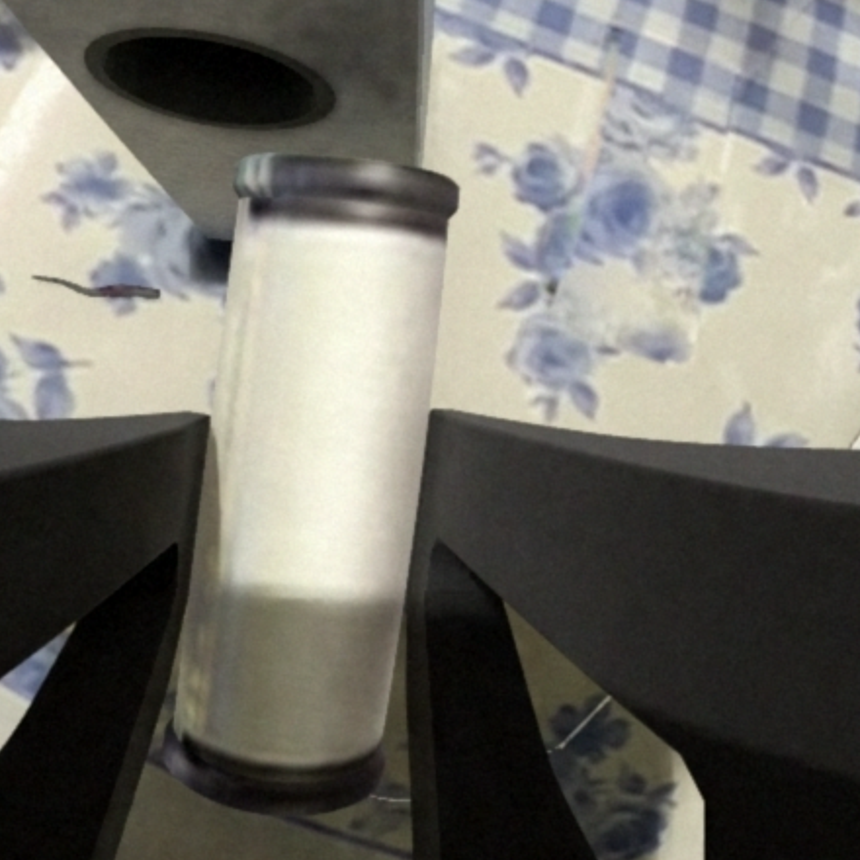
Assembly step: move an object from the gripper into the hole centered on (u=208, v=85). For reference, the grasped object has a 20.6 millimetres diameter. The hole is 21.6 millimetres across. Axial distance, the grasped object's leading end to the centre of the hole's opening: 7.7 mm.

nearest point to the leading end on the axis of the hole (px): (194, 159)
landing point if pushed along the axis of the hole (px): (357, 95)
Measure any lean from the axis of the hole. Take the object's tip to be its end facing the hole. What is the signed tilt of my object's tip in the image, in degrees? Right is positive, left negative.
-1.5°
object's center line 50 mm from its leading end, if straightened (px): (272, 714)
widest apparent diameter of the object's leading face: 225 px
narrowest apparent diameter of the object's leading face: 31 px
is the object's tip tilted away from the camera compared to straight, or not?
no
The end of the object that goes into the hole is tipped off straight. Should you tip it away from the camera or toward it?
away
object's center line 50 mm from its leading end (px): (284, 687)
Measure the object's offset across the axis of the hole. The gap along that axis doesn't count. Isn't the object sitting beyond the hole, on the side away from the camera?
No
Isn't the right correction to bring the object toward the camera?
No
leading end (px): (348, 173)
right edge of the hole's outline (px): (317, 102)
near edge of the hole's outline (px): (206, 40)
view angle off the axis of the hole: 69.2 deg
